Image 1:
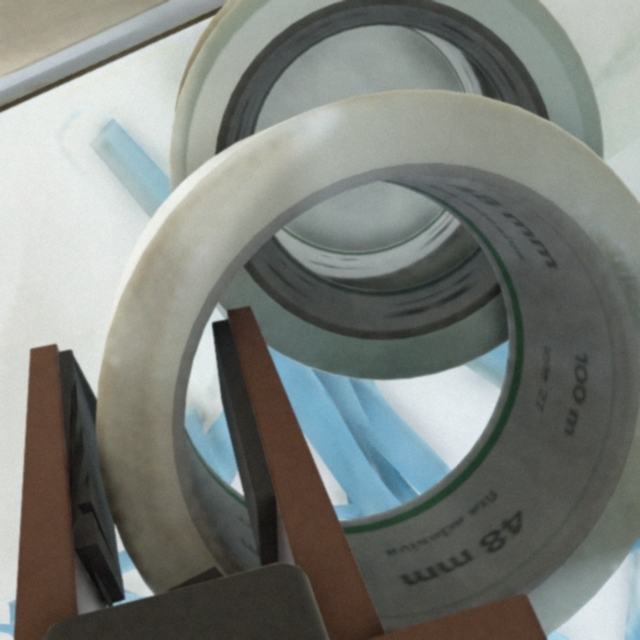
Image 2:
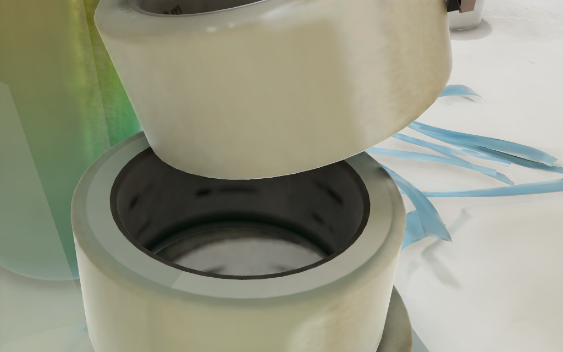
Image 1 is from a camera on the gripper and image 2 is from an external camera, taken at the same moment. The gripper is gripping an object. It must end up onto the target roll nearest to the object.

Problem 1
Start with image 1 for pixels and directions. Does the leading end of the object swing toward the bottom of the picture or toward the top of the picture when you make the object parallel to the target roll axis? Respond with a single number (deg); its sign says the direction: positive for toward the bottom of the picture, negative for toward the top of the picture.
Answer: -5.6
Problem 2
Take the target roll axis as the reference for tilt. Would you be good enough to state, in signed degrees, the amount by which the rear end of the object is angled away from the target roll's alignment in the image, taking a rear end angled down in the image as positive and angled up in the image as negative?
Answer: -5.6°
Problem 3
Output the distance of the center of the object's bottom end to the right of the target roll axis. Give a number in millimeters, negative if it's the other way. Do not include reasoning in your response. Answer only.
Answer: -6.8
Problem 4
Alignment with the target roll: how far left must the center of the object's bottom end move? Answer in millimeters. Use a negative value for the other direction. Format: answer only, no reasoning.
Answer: -6.8
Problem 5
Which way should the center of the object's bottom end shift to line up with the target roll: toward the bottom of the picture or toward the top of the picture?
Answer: up
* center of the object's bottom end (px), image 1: (349, 356)
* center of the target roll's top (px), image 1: (381, 178)
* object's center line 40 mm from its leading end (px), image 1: (410, 405)
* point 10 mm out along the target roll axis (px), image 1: (382, 182)
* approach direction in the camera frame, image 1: [0.07, -0.28, 0.96]
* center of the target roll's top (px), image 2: (242, 190)
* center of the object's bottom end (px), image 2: (294, 87)
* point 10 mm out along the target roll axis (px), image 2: (243, 164)
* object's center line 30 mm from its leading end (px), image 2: (272, 6)
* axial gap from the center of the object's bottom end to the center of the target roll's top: 20.2 mm
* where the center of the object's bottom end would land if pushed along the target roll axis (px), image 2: (290, 137)
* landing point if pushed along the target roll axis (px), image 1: (351, 330)
